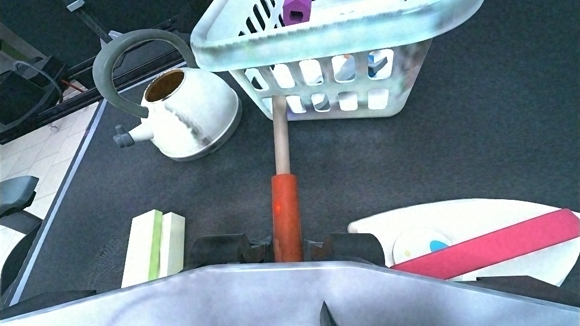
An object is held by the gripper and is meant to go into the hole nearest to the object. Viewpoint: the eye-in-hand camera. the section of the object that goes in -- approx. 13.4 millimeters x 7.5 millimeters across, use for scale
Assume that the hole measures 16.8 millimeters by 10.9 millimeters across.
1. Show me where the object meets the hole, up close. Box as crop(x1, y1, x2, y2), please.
crop(190, 0, 380, 190)
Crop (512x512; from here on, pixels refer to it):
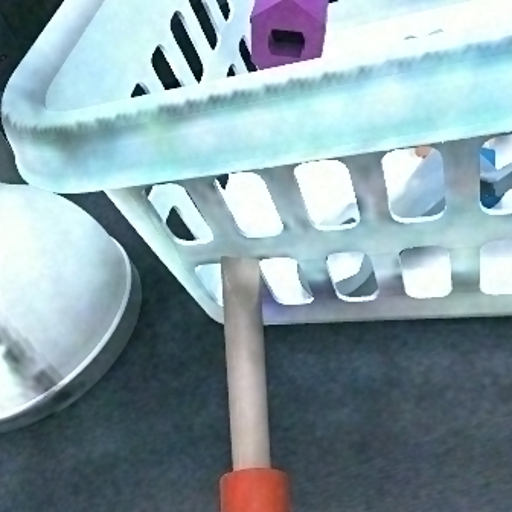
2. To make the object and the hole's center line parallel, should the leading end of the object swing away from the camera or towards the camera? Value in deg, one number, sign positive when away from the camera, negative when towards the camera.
+5
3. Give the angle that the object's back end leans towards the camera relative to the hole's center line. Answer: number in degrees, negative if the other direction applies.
-5
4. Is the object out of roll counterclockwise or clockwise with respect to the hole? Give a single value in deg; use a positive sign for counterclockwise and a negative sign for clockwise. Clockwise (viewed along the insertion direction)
-12
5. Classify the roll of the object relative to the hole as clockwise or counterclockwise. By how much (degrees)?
Clockwise, 12°
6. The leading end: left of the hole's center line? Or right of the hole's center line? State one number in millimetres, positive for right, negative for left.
0
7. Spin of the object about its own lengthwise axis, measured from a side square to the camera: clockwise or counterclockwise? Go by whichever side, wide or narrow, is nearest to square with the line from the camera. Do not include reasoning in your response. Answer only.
Clockwise
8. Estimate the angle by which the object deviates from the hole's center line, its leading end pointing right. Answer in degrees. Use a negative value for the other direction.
-13
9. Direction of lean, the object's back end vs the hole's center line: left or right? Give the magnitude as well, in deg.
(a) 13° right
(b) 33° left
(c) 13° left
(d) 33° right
a
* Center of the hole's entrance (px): (286, 43)
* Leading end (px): (240, 259)
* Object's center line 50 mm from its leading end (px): (247, 392)
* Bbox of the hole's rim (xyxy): [267, 29, 304, 57]
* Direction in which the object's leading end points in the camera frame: [-0.07, -0.93, 0.36]
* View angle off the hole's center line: 27°
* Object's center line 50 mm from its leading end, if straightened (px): (213, 380)
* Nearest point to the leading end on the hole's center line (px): (238, 259)
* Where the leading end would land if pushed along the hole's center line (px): (287, 43)
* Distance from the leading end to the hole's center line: 0 mm
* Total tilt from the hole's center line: 14°
